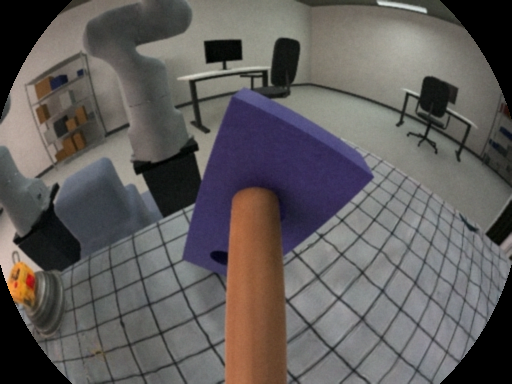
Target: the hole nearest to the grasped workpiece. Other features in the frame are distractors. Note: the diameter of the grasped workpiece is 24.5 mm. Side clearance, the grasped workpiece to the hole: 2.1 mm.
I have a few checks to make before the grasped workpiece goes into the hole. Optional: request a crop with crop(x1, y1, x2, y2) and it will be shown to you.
crop(100, 74, 410, 384)
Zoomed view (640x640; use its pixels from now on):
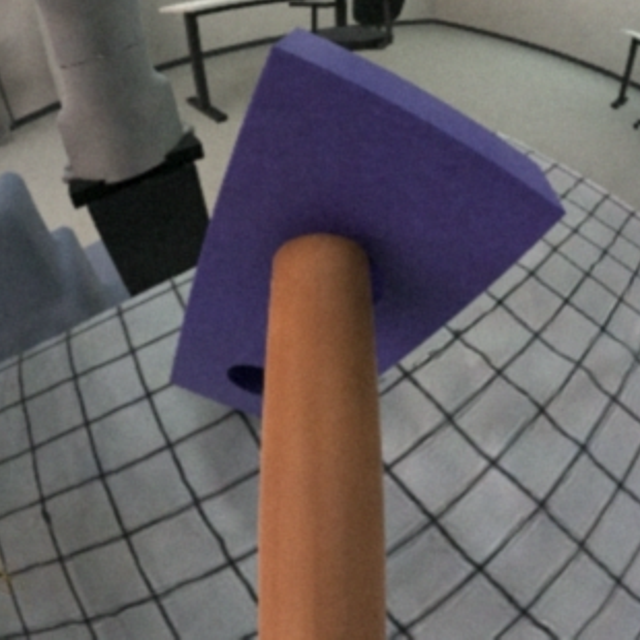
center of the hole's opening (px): (335, 283)
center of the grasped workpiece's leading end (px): (320, 261)
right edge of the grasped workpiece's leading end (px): (367, 263)
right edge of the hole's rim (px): (384, 292)
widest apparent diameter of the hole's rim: 101 px
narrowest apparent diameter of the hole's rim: 68 px
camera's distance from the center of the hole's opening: 10.7 cm
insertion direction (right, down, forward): [0.15, -0.65, 0.74]
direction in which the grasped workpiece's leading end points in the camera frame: [0.00, -0.80, 0.60]
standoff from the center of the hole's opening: 3.3 mm
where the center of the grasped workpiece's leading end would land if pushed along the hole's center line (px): (322, 252)
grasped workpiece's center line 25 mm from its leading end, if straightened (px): (302, 341)
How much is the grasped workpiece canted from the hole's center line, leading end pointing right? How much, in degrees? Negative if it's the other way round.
-10
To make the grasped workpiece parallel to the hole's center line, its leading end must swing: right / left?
right
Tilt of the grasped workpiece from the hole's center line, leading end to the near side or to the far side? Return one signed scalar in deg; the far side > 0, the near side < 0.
-11
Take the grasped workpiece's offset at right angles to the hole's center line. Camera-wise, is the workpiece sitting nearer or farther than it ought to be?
nearer
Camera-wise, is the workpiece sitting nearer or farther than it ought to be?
nearer
